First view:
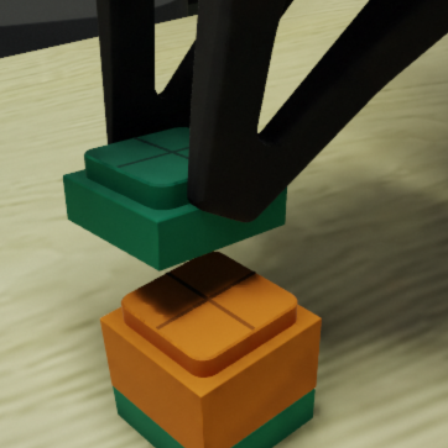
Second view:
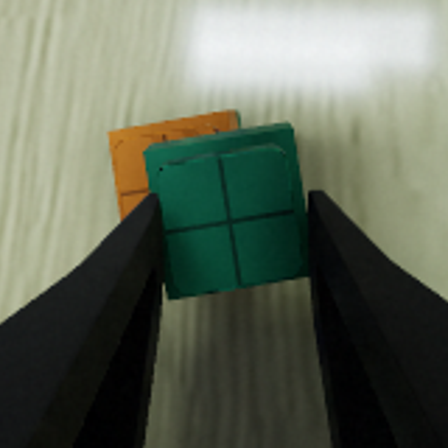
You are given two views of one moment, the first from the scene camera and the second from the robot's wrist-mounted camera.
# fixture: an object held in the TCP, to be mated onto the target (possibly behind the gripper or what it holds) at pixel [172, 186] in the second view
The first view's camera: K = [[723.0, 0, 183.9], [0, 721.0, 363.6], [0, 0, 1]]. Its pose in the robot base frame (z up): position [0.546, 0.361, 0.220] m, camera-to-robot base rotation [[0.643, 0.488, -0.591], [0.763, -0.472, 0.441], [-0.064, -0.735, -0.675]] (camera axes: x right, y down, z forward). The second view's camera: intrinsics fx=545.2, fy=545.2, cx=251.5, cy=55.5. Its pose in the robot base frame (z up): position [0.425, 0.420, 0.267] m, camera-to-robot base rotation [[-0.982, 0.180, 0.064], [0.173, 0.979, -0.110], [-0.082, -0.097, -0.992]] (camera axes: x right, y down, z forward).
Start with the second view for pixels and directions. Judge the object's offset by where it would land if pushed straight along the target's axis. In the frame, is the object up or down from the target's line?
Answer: It's down from the line in the frame.
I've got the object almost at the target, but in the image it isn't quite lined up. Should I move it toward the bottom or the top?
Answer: top
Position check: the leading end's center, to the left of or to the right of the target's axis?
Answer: right
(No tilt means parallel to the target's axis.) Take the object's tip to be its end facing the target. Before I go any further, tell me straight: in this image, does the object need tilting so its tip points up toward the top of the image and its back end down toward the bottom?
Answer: No
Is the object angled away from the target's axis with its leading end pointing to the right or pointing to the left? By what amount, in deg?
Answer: left, 6 degrees
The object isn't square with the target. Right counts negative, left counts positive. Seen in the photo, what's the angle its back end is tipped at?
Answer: -6°
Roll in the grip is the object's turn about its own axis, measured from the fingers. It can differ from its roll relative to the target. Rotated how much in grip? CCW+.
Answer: +8°
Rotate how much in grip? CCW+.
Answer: -8°
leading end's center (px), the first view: (174, 222)
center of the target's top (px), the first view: (208, 299)
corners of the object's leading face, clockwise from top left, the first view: (67, 219), (186, 183), (285, 224), (159, 271)
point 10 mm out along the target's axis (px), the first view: (205, 256)
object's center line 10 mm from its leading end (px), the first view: (173, 174)
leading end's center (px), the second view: (230, 201)
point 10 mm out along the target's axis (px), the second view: (162, 192)
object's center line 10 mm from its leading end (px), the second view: (230, 215)
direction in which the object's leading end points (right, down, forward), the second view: [-0.03, -0.01, 1.00]
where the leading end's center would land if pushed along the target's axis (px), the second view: (235, 195)
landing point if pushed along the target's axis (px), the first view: (177, 259)
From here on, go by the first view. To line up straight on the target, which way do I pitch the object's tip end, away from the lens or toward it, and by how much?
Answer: Away from the lens, 8°
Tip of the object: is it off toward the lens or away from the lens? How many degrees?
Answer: Toward the lens, 8°
